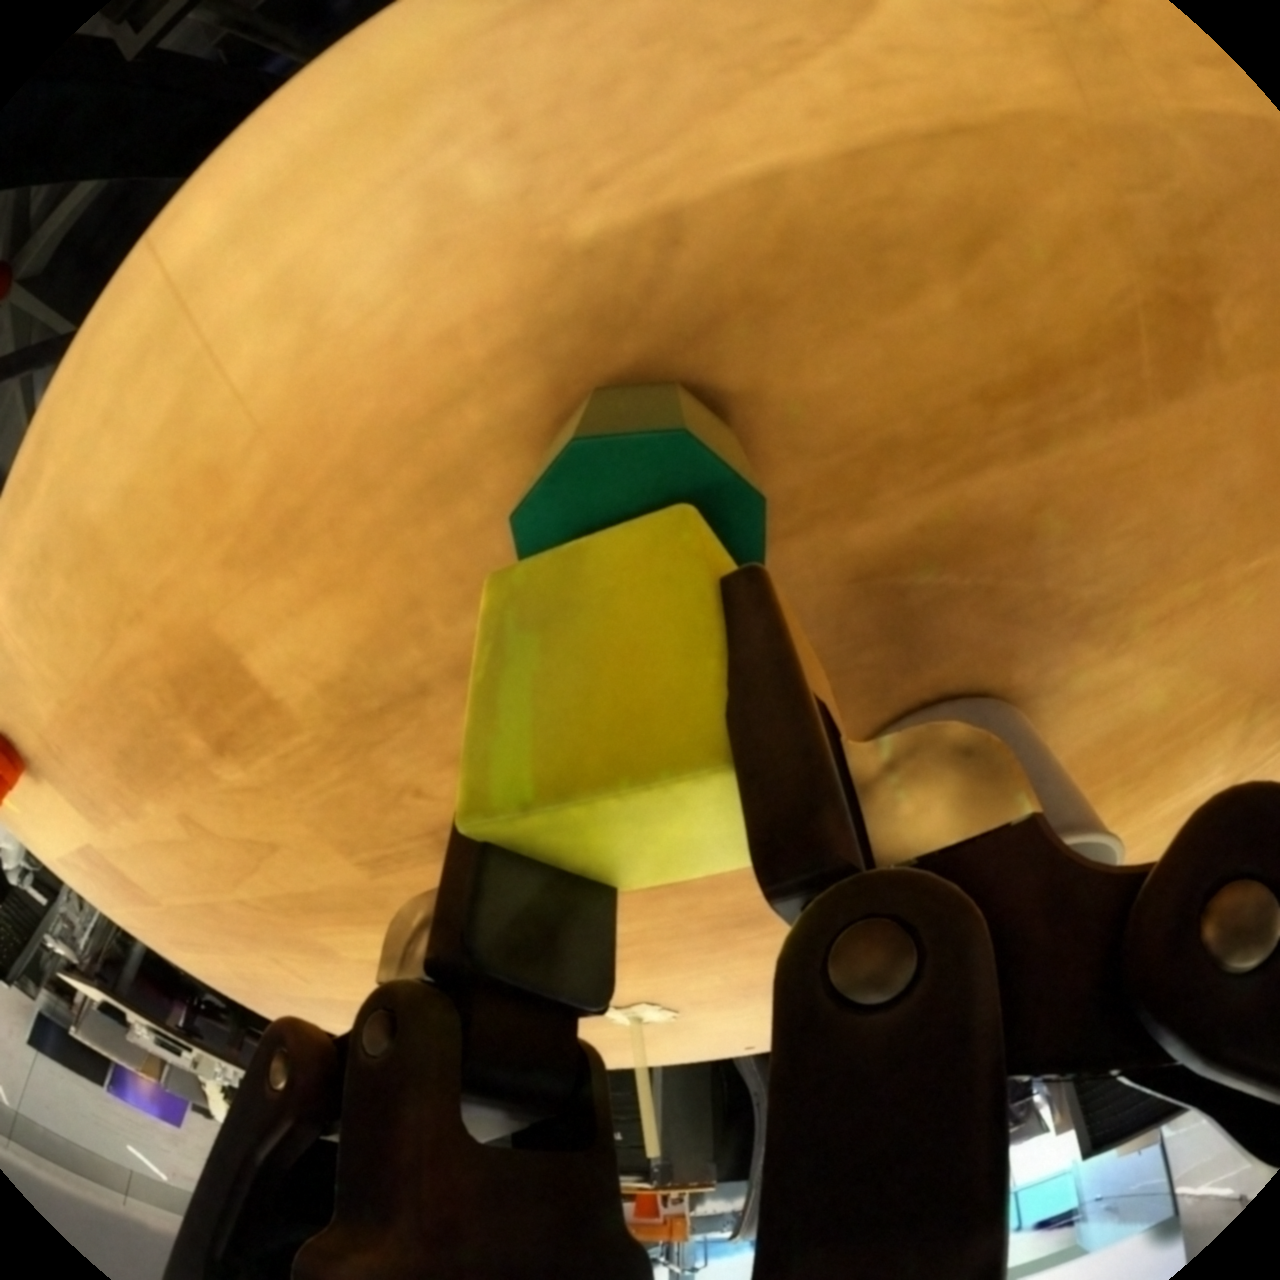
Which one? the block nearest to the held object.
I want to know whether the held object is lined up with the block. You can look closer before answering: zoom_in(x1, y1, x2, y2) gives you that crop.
zoom_in(230, 200, 900, 870)
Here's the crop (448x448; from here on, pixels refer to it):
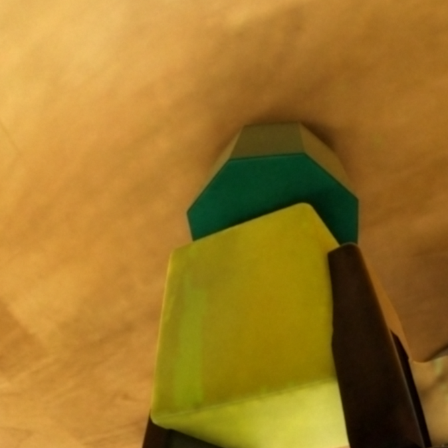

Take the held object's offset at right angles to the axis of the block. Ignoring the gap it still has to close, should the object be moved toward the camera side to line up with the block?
Yes

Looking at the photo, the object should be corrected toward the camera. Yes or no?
Yes

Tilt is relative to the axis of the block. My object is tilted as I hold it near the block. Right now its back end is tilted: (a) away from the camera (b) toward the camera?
a

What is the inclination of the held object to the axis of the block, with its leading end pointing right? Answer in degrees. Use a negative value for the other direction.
-6
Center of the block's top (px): [274, 237]
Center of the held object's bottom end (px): [274, 268]
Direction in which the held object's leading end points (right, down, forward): [-0.08, -0.76, 0.64]
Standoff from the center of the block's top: 0.9 cm
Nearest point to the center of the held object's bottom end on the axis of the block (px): [273, 259]
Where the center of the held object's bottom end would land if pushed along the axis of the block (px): [275, 246]
